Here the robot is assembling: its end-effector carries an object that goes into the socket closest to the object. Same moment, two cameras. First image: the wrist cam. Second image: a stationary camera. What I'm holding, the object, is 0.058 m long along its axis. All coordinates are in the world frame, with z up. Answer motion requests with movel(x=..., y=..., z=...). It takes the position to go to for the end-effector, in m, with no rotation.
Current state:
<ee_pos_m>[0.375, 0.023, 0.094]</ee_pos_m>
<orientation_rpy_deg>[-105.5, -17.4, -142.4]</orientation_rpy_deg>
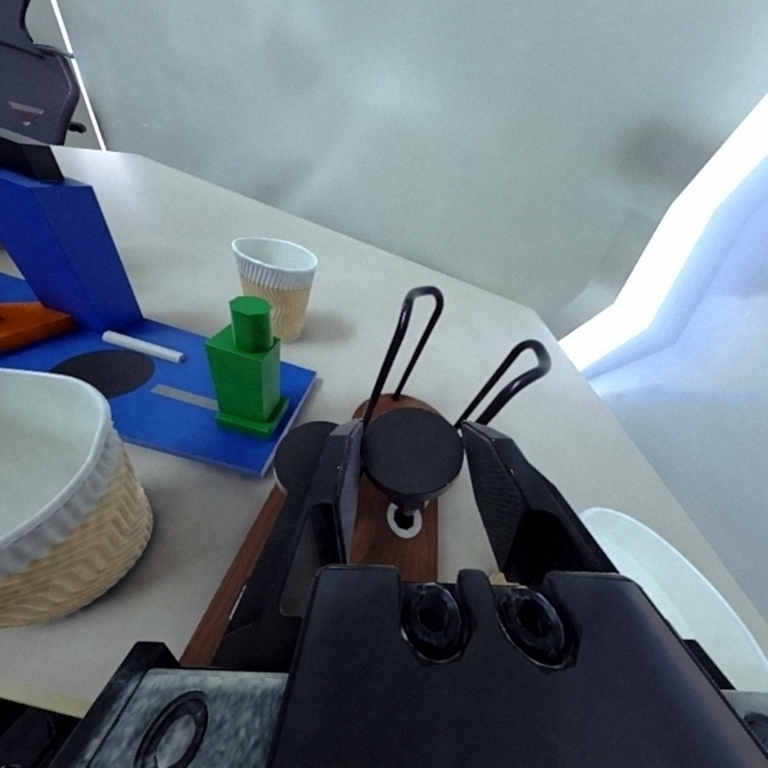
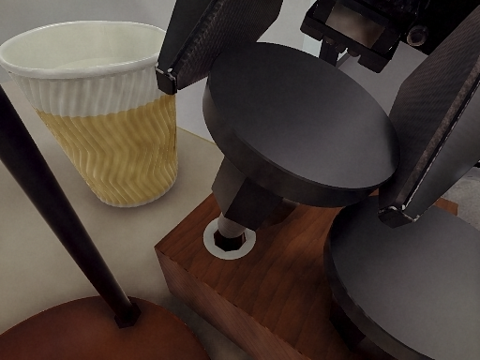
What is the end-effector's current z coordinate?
0.094
